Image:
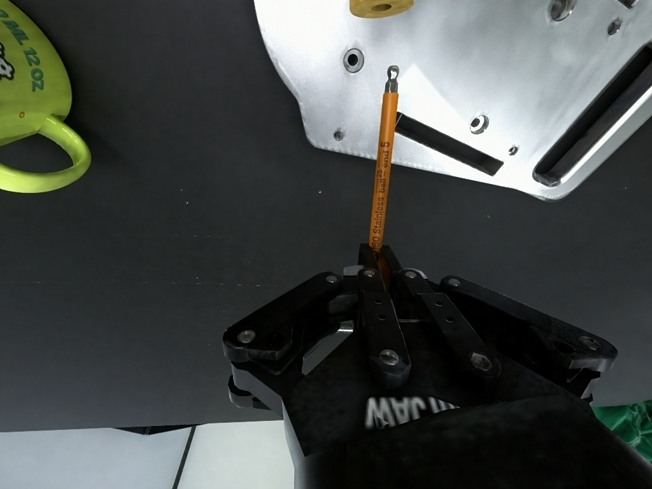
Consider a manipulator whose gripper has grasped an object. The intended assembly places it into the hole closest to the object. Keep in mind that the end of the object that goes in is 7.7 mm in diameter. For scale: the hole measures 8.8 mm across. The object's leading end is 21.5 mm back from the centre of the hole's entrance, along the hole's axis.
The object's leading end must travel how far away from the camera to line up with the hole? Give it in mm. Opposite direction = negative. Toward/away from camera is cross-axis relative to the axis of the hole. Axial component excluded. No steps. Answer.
-7
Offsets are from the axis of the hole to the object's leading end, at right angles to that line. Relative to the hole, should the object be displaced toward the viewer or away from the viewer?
Toward the viewer
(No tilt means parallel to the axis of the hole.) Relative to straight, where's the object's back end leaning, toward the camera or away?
It's leaning toward the camera.
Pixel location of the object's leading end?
x=393, y=66
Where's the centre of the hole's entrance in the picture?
x=381, y=7
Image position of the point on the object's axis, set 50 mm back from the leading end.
x=382, y=171
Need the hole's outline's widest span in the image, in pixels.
21 px
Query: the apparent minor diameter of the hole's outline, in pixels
7 px
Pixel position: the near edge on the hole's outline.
x=381, y=4
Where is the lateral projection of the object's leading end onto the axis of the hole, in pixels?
x=380, y=65
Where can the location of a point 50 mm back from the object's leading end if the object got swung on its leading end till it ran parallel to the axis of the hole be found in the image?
x=389, y=171
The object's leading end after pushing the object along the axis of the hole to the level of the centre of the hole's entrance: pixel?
x=395, y=10
